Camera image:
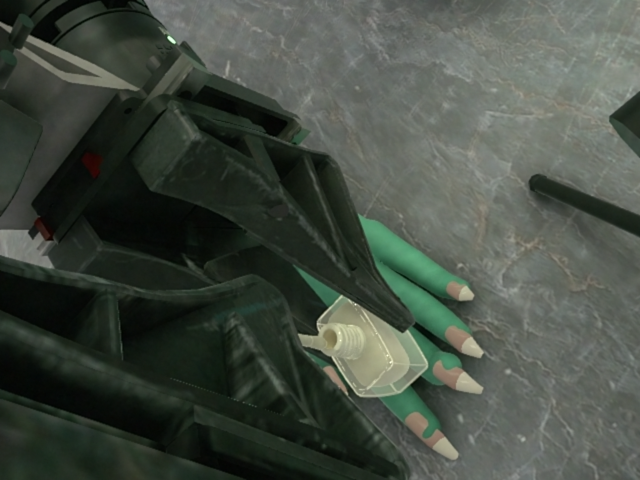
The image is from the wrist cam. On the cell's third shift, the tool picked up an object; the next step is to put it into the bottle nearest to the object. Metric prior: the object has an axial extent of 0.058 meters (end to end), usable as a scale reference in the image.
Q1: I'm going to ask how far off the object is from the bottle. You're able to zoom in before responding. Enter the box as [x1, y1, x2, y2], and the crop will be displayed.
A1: [270, 290, 370, 390]
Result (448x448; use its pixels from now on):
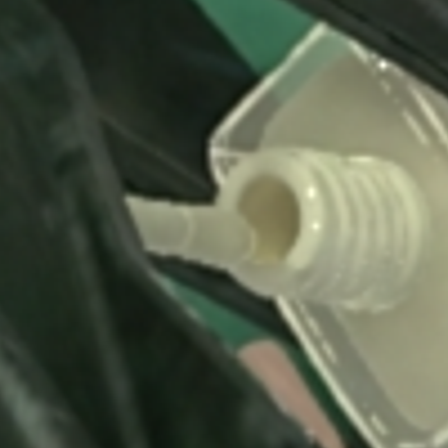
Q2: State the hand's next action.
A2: Shift the object 1.9 mm toward the top of the picture. Then slide it straight in.
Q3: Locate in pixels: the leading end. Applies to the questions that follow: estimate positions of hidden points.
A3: [247, 241]
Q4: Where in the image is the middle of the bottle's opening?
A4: [265, 218]
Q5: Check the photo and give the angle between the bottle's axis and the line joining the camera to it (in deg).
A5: 36
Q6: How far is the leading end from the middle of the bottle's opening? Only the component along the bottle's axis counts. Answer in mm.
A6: 1.4 mm
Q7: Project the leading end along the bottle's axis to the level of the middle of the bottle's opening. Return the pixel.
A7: [257, 243]
